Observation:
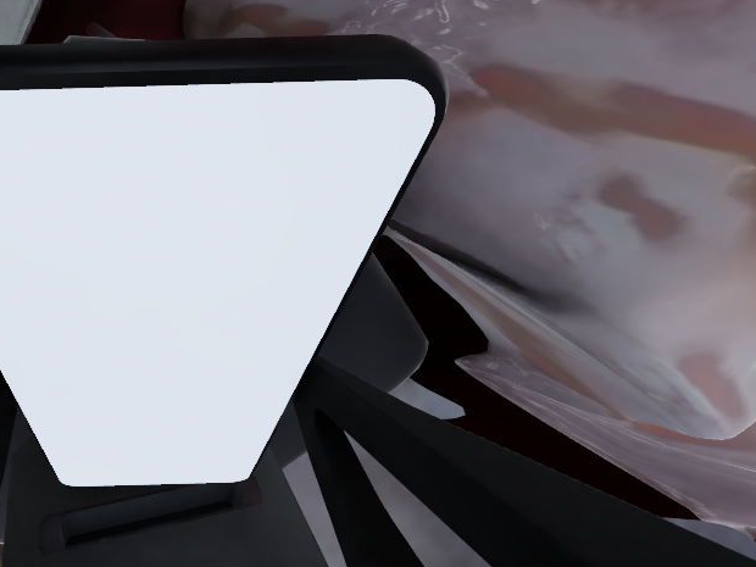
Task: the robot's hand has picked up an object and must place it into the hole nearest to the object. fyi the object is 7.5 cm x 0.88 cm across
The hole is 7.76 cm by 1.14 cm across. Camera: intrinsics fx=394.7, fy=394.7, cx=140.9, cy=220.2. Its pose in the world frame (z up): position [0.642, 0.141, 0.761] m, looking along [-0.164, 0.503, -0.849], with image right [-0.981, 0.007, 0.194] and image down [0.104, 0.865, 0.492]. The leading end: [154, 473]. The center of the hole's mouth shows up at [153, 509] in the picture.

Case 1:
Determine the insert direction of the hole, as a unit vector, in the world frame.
[0.00, 1.00, 0.00]

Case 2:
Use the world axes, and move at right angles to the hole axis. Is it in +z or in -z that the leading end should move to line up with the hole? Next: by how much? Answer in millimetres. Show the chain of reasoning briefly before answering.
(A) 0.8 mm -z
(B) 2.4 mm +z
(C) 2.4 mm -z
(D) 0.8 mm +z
Move right ≈ 0.1 mm, along [-0.97, 0.00, 0.24]
Move away from the camera ≈ -2.4 mm, along [-0.24, 0.00, -0.97]
z: 0.1 × 0.24 + -2.4 × -0.97 = 2.4 mm
Answer: B

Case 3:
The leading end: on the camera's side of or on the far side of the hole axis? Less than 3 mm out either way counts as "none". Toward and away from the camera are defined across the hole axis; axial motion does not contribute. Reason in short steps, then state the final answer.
Leading end at [154, 473], hole at [153, 509]
Gap along the axis ≈ 23.0 mm
Pushed straight in, it lands at [153, 503]
Its miss has a component of 6.4 px away from the camera
Scale that way ≈ 2.67 px/mm
Offset = 6.4 / 2.67 = 2.4 mm
Answer: none

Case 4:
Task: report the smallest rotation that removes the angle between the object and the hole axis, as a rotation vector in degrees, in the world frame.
[12, 0, -3]

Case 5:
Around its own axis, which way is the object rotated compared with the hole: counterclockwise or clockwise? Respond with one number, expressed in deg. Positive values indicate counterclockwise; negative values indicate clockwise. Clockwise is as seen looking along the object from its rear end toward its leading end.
-10

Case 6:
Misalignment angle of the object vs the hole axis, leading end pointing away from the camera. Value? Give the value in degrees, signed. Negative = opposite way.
12

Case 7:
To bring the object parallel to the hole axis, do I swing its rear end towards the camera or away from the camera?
Away

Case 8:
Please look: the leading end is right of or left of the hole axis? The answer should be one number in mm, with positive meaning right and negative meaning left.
-0.1

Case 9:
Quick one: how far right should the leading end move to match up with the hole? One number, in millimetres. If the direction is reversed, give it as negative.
0.1

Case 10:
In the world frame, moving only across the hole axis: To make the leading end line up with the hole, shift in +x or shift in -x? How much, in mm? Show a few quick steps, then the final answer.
Move right ≈ 0.1 mm, along [-0.97, 0.00, 0.24]
Move away from the camera ≈ -2.4 mm, along [-0.24, 0.00, -0.97]
x: 0.1 × -0.97 + -2.4 × -0.24 = 0.5 mm
Answer: 0.5 mm +x
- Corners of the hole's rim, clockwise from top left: [59, 515], [235, 476], [245, 504], [60, 548]
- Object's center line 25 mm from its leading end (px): [154, 451]
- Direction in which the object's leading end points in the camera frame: [0.02, 0.74, 0.67]
